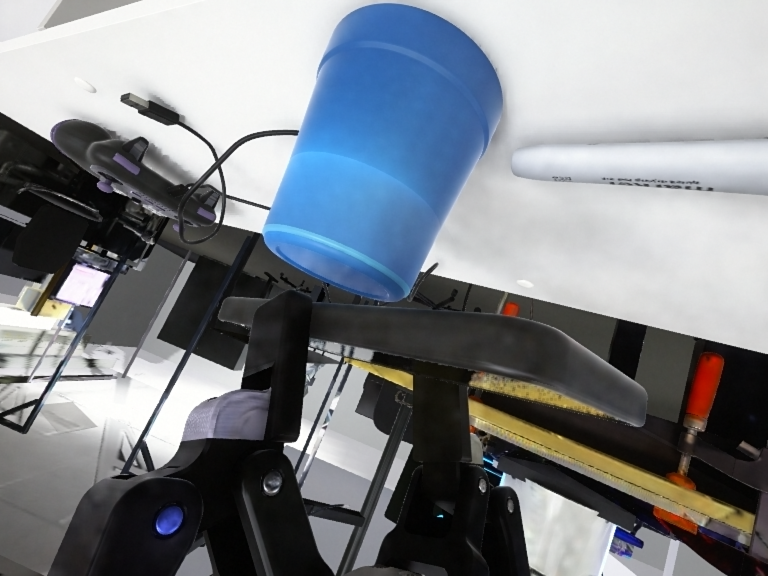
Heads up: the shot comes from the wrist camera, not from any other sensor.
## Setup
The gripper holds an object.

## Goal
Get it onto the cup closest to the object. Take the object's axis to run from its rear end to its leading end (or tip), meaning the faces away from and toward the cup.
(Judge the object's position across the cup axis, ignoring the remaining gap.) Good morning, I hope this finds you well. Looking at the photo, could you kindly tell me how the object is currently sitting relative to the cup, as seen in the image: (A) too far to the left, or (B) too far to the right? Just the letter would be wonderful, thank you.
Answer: B

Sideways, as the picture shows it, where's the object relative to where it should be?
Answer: Too far right

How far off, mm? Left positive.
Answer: -26 mm

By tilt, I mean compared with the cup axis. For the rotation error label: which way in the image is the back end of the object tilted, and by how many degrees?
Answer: Right, 7°

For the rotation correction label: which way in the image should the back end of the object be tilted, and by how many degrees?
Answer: Left, 7°

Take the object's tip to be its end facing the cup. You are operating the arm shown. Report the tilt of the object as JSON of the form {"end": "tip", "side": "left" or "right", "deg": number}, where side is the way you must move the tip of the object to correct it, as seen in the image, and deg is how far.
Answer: {"end": "tip", "side": "right", "deg": 7}

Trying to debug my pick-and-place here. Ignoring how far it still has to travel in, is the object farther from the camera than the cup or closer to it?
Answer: Closer

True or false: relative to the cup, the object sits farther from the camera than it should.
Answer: False

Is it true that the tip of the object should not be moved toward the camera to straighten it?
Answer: No

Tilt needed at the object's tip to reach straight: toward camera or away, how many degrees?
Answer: Toward, 2°

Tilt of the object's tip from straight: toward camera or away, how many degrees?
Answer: Away, 2°
